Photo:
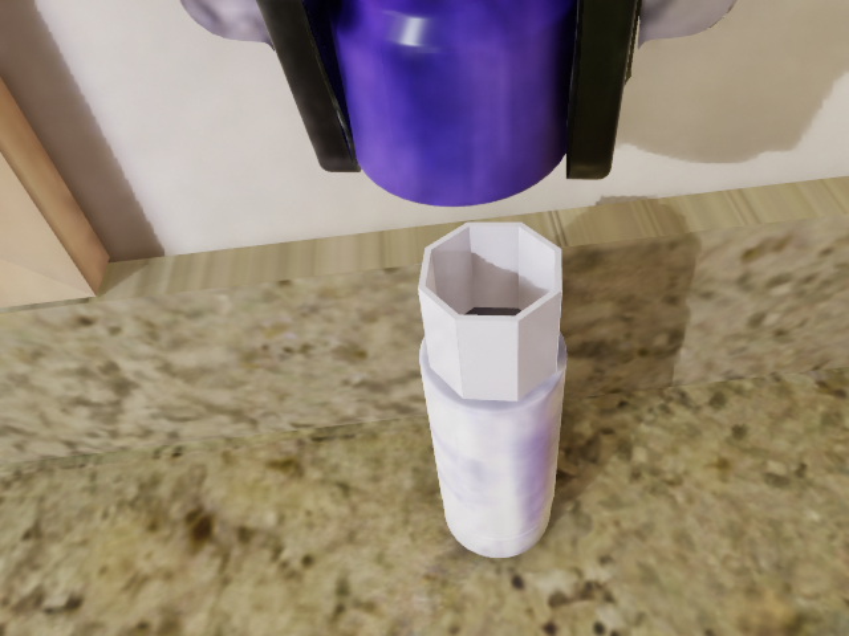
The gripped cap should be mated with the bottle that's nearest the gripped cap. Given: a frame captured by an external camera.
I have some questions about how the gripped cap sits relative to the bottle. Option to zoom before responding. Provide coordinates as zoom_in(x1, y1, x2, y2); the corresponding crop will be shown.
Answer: zoom_in(200, 0, 690, 490)
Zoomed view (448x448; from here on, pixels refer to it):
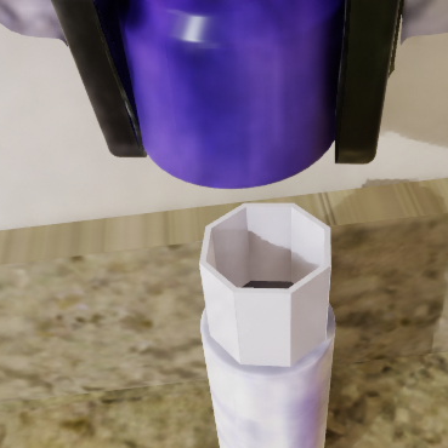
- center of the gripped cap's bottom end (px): (239, 129)
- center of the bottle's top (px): (264, 245)
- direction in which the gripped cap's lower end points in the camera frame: [0.10, 0.65, 0.76]
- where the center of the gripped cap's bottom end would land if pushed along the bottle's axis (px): (248, 256)
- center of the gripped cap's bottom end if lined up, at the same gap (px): (259, 118)
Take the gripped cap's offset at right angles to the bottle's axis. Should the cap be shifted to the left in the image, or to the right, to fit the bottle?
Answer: It should be shifted to the right.
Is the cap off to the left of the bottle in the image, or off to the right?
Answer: It's off to the left.
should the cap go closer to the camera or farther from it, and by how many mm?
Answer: farther from the camera, 3 mm
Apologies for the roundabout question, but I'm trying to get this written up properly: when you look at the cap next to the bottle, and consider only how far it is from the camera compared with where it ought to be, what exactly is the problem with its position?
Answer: It's too close to the camera
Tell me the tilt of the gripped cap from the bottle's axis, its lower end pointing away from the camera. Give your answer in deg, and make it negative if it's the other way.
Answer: 1
